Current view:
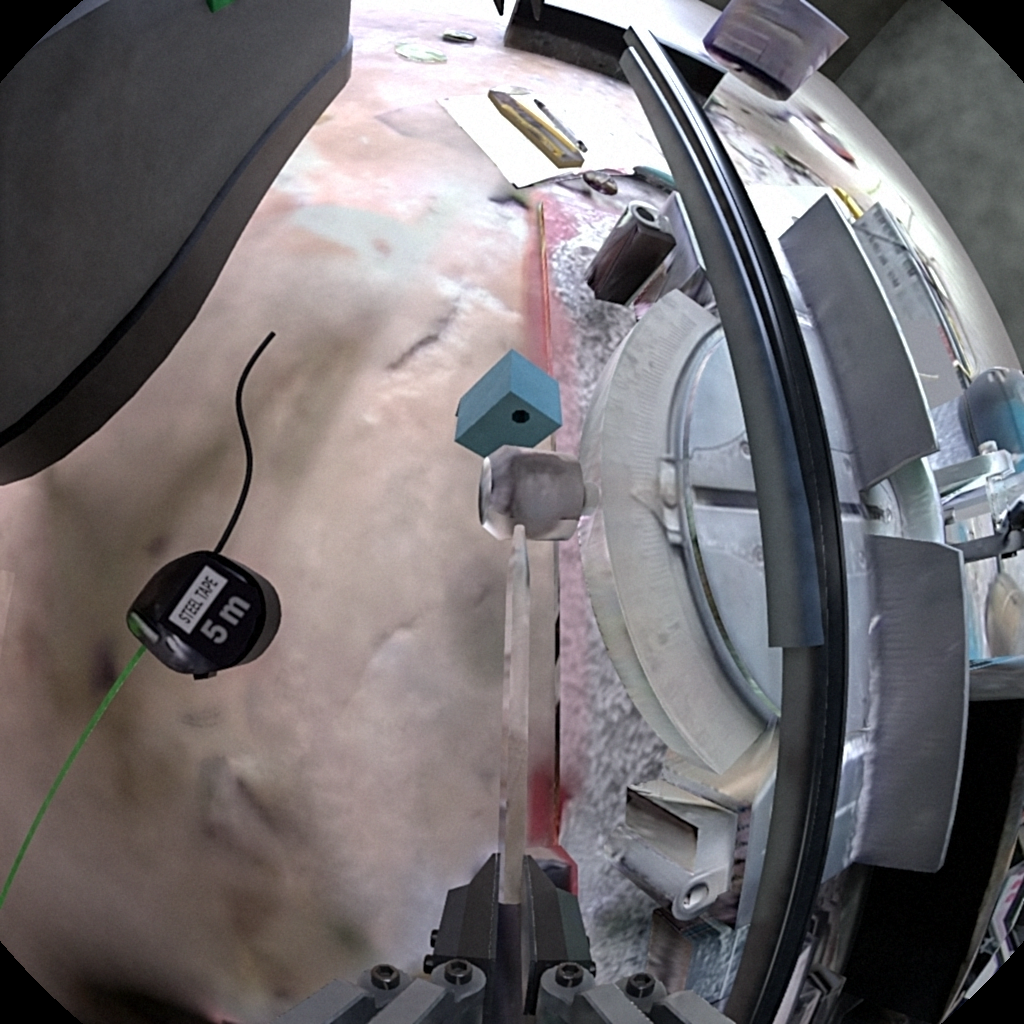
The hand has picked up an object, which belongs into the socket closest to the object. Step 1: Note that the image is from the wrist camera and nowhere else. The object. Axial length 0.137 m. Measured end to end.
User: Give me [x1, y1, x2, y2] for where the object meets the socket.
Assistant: [380, 330, 690, 640]
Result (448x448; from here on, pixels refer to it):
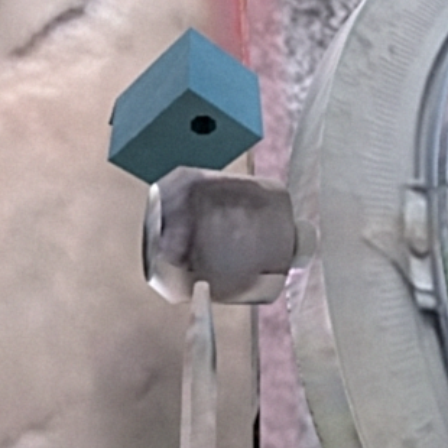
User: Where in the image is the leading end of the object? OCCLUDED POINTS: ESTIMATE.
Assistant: (201, 284)
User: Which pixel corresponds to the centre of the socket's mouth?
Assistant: (203, 125)
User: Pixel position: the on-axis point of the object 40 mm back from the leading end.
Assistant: (199, 424)
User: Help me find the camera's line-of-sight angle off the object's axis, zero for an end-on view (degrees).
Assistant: 59°
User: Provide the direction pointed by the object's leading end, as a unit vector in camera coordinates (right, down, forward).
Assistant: [0.02, -0.84, 0.54]
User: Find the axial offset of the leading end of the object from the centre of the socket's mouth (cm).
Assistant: 7.2 cm
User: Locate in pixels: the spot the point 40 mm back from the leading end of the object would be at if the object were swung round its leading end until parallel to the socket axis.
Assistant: (200, 421)
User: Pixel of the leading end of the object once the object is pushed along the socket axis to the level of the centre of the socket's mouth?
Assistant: (203, 111)
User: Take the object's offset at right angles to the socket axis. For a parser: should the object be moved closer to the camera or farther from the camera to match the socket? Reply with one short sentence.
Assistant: It should be moved farther from the camera.
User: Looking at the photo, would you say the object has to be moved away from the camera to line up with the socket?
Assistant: Yes
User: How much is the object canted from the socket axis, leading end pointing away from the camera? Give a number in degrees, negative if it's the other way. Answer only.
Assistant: -3
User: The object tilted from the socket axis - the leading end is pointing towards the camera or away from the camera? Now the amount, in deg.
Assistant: towards, 3°
